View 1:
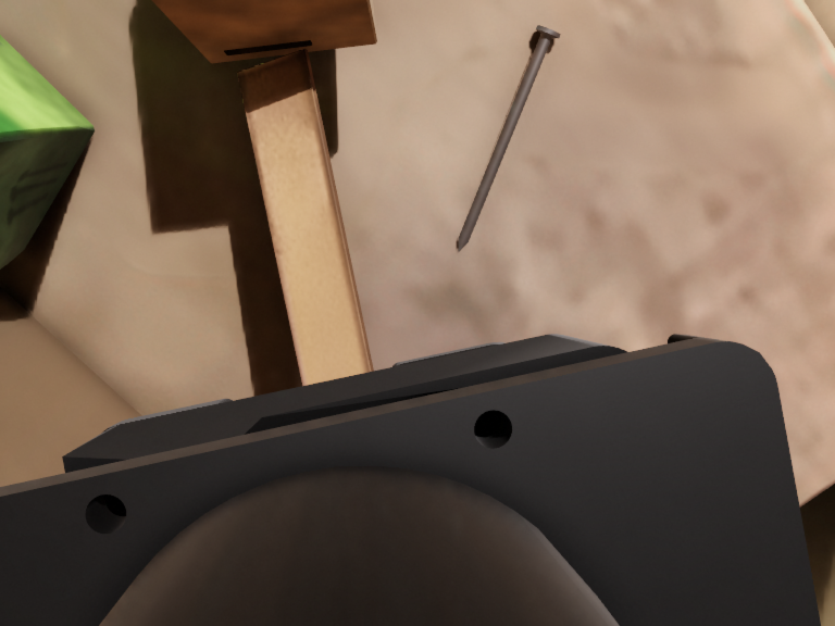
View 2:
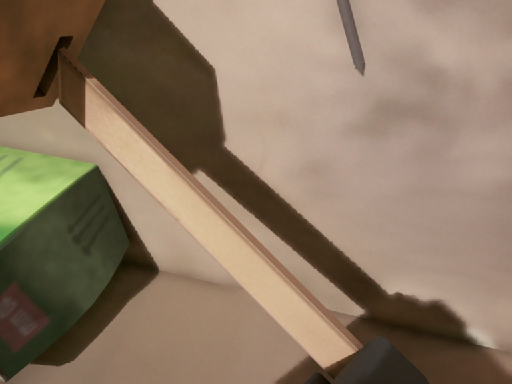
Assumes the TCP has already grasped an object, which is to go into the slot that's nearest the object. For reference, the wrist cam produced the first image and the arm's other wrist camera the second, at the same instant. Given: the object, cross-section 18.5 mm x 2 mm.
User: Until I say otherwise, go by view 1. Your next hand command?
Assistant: Tilt the object's rear end 5° to the left, pivoting on its leading end. Turn it 20° clockwise, as seen from its rear end. Then guide it straight in.
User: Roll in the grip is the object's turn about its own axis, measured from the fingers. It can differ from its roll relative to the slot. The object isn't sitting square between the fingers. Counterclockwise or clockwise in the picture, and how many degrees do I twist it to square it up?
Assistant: Clockwise, 25°
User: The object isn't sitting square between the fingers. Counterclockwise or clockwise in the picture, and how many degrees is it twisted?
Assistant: Counterclockwise, 25°
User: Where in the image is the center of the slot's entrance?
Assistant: (268, 48)
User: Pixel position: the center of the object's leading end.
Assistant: (271, 61)
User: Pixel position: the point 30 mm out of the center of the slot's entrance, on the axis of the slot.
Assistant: (283, 176)
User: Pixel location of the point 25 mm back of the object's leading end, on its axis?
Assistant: (293, 166)
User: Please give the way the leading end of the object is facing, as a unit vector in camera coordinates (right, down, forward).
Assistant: [-0.20, -0.98, -0.02]
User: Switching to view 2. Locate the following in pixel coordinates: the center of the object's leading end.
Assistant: (61, 77)
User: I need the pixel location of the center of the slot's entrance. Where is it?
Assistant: (52, 68)
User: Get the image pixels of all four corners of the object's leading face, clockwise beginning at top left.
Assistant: (56, 49), (64, 46), (65, 100), (58, 103)
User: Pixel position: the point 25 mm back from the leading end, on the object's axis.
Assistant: (133, 149)
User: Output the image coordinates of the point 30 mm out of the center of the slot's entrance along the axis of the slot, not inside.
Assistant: (134, 161)
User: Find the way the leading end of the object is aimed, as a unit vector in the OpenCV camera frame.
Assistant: [-0.71, -0.70, 0.04]
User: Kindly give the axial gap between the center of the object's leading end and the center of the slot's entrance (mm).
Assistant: 3
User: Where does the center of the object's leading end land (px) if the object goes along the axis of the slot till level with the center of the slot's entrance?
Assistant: (53, 67)
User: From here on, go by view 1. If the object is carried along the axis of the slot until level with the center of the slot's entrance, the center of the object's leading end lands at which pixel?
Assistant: (270, 48)
